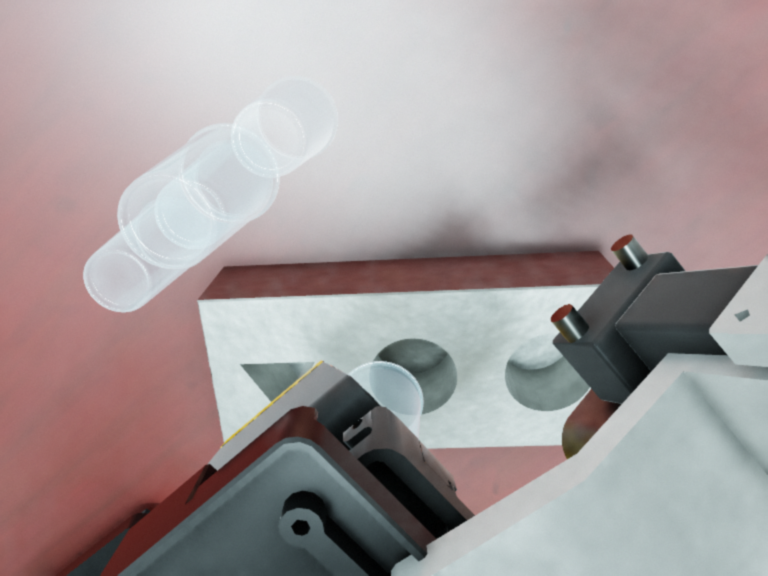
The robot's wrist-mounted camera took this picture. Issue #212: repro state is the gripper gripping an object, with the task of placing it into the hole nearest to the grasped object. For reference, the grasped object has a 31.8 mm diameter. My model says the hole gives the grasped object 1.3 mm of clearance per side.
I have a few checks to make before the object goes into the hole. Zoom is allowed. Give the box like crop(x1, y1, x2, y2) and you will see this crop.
crop(210, 286, 500, 576)
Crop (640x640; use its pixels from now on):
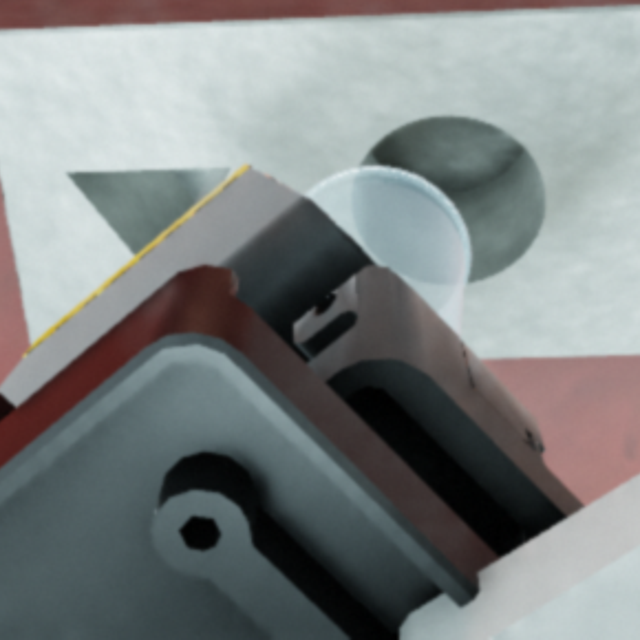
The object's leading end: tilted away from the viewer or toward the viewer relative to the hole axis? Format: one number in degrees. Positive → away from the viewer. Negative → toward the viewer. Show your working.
Leading end at (375, 254)
10 mm back along its center line: (373, 281)
If it were straight, that would be at (372, 289)
The difference has a component of 7.6 px toward the viewer
At about 5.29 px/mm, that's 7.6 / 5.29 = 1.4 mm
Its back end leans asin(1.4 / 10) = 8° that way, so its leading end points away from the viewer
So: 8
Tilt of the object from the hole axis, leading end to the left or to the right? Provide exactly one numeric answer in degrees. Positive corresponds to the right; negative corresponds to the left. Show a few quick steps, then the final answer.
Leading end at (375, 254)
10 mm back along its center line: (373, 281)
If it were straight, that would be at (372, 289)
The difference has a component of 0.4 px to the right
At about 6.25 px/mm, that's 0.4 / 6.25 = 0.1 mm
Its back end leans asin(0.1 / 10) = 1° that way, so its leading end points to the left
So: -1
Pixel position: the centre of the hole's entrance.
(448, 202)
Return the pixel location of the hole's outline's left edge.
(351, 199)
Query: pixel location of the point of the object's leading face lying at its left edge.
(279, 251)
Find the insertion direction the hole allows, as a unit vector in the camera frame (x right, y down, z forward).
[0.03, -0.38, 0.92]
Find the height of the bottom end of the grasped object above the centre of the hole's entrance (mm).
15.8 mm
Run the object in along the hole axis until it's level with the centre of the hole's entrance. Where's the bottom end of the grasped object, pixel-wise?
(378, 205)
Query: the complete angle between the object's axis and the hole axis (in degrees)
8°
